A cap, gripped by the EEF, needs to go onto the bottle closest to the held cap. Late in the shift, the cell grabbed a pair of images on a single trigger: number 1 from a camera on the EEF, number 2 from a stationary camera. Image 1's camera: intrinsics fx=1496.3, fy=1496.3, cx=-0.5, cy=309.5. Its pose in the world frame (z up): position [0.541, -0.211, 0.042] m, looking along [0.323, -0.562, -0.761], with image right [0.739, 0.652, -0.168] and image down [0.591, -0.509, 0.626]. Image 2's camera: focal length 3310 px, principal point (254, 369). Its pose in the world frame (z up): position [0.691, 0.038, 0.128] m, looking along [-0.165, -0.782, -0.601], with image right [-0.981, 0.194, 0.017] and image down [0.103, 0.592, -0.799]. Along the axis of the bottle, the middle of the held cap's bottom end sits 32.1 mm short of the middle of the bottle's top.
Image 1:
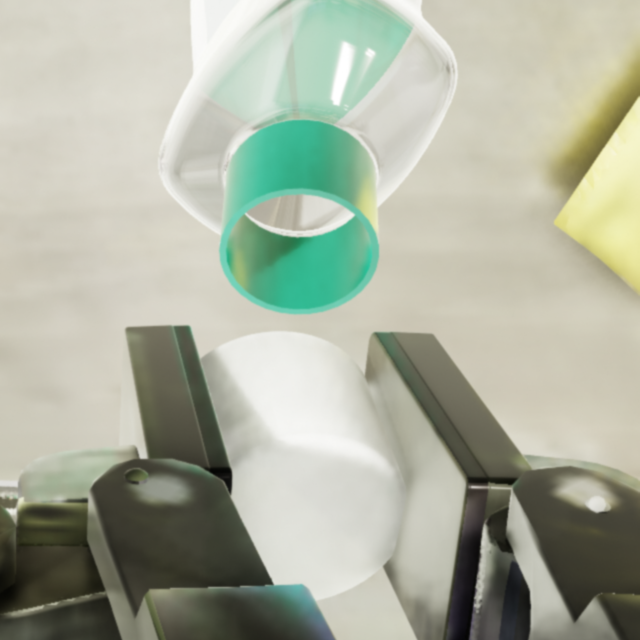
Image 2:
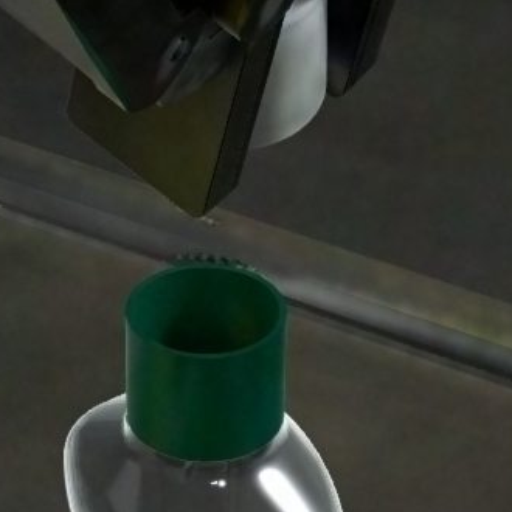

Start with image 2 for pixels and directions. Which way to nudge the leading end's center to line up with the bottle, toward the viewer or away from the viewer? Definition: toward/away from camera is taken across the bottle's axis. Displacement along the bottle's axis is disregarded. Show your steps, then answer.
Image 2: leading end at (230, 83), bottle at (206, 310)
Image 1: leading end at (268, 415), bottle at (298, 253)
Let g be the gap along the axis, d the offset away from image 2's camera, and s the offset to the right in image 2
s ≈ 2.6 mm
In image 2 it looks 27.0 mm out along the axis: 0.81 g + 0.59 d = 27.0
In image 1 it looks -2.8 mm across the axis (right is positive): -0.85 d - 0.52 s = -2.8
Solving: g = 32.1 mm, d = 1.7 mm
Answer: toward

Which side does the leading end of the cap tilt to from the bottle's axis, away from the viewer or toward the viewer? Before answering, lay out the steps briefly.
If it were straight, the cap would be seen about 58° from end-on
It's seen about 46° from end-on
Its back end leans 58 - 46 = 12° toward the viewer, so its leading end points away from the viewer
Answer: away

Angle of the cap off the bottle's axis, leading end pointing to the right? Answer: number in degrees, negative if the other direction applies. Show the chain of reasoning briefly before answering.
Leading end at (230, 83)
10 mm back along its center line: (229, 22)
If it were straight, that would be at (231, 11)
The difference has a component of 1.9 px to the left
At about 8.52 px/mm, that's 1.9 / 8.52 = 0.2 mm
Its back end leans asin(0.2 / 10) = 1° that way, so its leading end points to the right
Answer: 1

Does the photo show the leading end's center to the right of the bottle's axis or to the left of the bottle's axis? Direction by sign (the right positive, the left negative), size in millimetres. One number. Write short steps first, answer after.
Leading end at (230, 83), bottle at (206, 310)
Gap along the axis ≈ 32.1 mm
Pushed straight on, it lands at (227, 302)
Its miss has a component of 20.9 px to the right
Scale that way ≈ 8.0 px/mm
Offset = 20.9 / 8.0 = 2.6 mm
Answer: 2.6
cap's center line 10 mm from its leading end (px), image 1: (283, 471)
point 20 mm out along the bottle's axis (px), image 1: (295, 354)
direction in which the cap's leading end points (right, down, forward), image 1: [-0.02, -0.54, 0.84]
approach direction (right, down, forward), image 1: [0.17, -0.63, 0.76]
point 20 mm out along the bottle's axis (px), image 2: (207, 176)
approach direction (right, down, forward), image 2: [-0.02, 0.80, 0.60]
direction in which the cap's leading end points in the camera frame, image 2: [0.01, 0.65, 0.76]
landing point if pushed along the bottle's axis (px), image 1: (276, 244)
